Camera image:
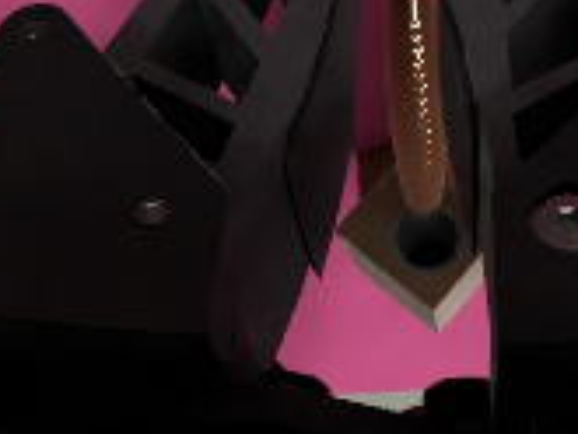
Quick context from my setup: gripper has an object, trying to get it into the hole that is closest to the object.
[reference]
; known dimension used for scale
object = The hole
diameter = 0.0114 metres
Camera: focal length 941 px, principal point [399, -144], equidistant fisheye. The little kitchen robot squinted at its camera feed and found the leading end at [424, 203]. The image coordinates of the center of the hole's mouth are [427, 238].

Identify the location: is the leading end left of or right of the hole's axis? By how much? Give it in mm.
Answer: 0 mm
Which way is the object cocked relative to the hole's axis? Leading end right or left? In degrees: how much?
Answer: right, 1 deg
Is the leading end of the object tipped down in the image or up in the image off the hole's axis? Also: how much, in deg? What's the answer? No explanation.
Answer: down, 34 deg
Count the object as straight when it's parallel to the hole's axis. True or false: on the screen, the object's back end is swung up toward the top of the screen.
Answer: True
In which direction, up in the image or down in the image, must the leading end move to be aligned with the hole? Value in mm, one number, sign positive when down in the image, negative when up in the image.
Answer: +5
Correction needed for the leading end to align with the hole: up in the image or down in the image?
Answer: down
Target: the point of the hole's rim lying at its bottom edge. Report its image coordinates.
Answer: [427, 267]
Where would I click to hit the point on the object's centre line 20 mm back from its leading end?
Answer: [417, 117]
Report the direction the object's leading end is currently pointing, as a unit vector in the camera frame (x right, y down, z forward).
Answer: [0.07, 0.92, 0.39]
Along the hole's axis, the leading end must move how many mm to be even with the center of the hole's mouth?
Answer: Unclear when looking along the axis: roughly 5 to 24 mm. A look from the side would help.
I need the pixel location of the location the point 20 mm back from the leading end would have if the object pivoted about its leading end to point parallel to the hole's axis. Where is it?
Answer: [420, 177]
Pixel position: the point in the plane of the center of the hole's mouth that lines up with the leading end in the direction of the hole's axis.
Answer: [425, 213]
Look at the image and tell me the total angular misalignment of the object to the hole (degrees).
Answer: 34 deg
